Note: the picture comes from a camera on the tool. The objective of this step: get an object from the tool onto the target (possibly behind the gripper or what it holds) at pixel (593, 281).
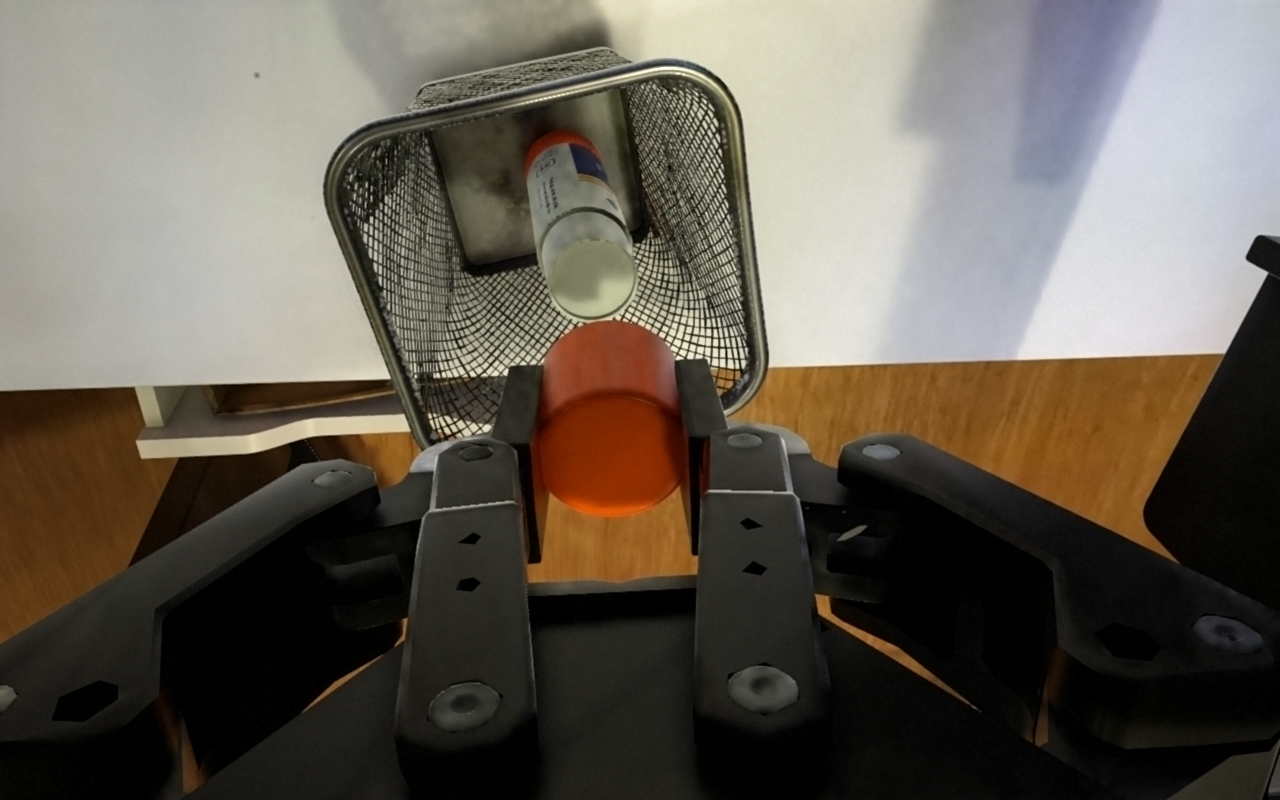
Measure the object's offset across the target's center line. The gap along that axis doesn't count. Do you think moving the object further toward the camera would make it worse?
Yes
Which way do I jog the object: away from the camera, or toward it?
away
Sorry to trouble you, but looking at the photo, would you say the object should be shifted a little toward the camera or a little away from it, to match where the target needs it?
away
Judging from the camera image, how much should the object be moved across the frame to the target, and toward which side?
2 mm toward the right
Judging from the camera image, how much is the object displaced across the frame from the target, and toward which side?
2 mm toward the left
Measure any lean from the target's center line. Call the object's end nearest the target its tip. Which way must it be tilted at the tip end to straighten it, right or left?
left
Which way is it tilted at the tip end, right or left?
right
